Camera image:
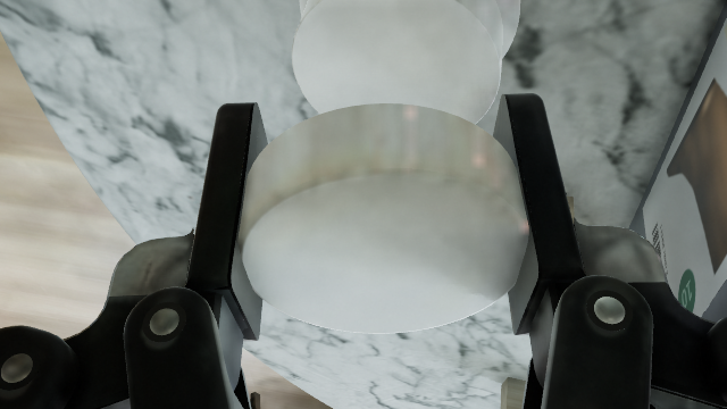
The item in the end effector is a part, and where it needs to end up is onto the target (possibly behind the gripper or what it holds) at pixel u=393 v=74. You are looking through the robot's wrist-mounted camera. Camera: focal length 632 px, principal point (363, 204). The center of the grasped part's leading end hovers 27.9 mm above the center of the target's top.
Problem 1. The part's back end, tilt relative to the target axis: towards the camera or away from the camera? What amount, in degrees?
2° towards

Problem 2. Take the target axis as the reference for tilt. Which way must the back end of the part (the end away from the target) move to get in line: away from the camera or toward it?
Away from the camera

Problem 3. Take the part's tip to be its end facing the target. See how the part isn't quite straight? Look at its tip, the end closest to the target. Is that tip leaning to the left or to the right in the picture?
Left

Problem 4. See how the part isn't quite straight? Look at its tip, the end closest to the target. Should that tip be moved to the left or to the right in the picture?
Right

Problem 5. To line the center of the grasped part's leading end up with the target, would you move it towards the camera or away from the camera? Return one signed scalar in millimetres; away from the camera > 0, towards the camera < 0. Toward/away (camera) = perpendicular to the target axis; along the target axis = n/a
-5

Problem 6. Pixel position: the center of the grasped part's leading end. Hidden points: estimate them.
(381, 204)

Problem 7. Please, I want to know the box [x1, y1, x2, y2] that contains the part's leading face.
[245, 102, 518, 276]

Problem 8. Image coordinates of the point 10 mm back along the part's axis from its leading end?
(383, 252)

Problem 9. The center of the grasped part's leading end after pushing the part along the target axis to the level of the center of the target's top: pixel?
(403, 94)

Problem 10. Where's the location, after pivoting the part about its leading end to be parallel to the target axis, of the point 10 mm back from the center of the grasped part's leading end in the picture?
(372, 252)

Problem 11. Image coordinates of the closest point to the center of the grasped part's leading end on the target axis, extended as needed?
(370, 184)

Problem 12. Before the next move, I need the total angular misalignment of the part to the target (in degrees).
10
